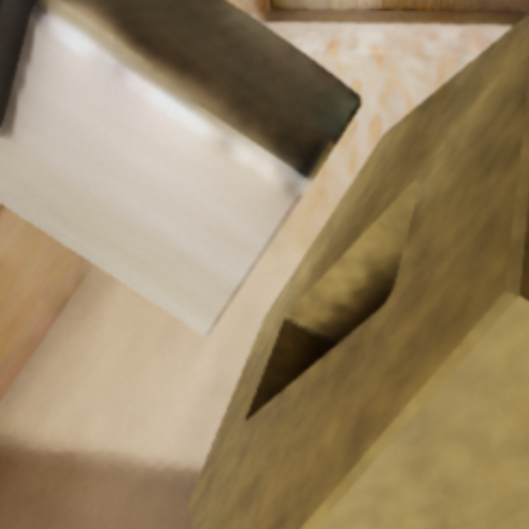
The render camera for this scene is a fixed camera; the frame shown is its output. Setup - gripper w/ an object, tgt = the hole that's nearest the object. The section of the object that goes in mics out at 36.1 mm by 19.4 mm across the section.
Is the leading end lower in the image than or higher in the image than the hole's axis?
higher
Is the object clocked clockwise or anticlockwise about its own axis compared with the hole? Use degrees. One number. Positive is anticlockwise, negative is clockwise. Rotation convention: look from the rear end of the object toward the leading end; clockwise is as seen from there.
-3
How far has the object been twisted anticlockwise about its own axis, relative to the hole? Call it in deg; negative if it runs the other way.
-3
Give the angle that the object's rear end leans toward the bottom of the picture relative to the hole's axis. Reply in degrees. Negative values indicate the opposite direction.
-4
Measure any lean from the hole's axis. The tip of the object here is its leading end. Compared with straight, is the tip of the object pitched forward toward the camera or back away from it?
The tip is pitched forward toward the camera.
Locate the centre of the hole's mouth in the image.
[323, 310]
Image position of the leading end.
[279, 229]
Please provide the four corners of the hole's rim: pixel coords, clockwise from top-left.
[425, 167], [390, 301], [244, 422], [285, 315]
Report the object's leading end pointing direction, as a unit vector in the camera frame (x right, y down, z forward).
[0.84, 0.55, 0.07]
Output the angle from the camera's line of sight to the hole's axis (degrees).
76
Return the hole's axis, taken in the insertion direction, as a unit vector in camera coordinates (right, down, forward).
[0.87, 0.47, 0.15]
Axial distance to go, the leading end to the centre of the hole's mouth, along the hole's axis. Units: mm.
10.5 mm
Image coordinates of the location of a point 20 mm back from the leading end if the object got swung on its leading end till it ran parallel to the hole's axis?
[142, 149]
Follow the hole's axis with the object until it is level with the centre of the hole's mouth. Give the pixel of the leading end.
[347, 268]
